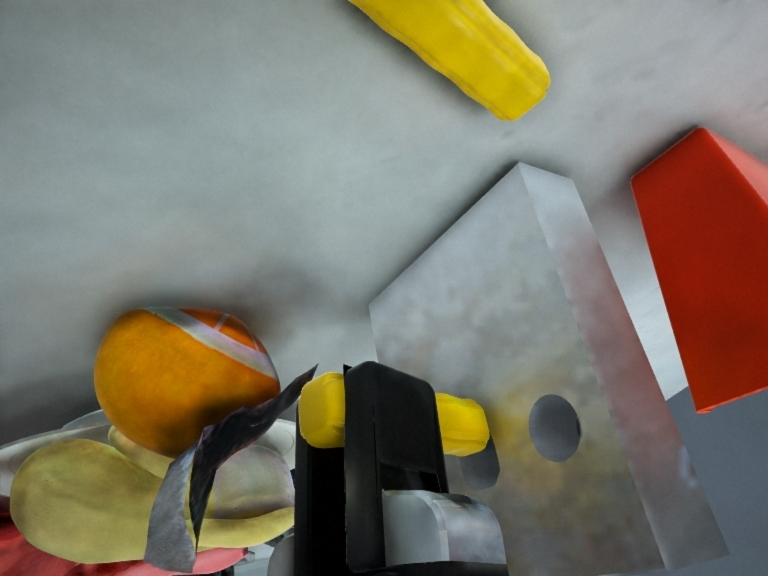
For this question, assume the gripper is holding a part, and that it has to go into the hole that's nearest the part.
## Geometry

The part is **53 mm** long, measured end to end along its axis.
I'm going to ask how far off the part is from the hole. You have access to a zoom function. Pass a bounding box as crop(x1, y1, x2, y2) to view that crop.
crop(330, 290, 570, 530)
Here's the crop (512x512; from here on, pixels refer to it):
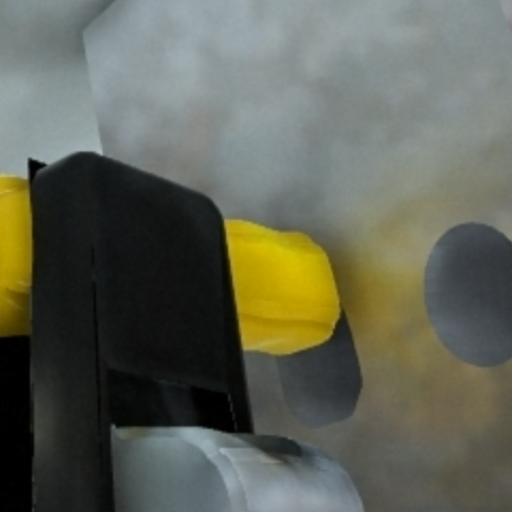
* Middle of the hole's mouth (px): [314, 357]
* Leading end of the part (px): [301, 294]
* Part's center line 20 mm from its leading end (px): [196, 280]
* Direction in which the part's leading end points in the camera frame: [0.69, 0.26, 0.68]
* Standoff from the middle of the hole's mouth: 2 mm
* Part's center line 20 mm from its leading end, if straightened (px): [166, 298]
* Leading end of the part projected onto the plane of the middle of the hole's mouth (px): [312, 294]
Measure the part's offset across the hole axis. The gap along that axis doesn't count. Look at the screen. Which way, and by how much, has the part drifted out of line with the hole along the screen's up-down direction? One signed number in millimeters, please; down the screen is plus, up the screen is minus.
-7 mm
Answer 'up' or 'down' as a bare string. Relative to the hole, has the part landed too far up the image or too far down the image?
up
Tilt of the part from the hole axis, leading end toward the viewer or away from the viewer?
Away
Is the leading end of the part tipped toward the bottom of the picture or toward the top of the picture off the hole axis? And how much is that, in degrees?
5° down
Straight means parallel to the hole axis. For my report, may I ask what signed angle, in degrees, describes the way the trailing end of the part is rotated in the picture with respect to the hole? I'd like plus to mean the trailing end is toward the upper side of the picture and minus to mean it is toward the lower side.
+5°
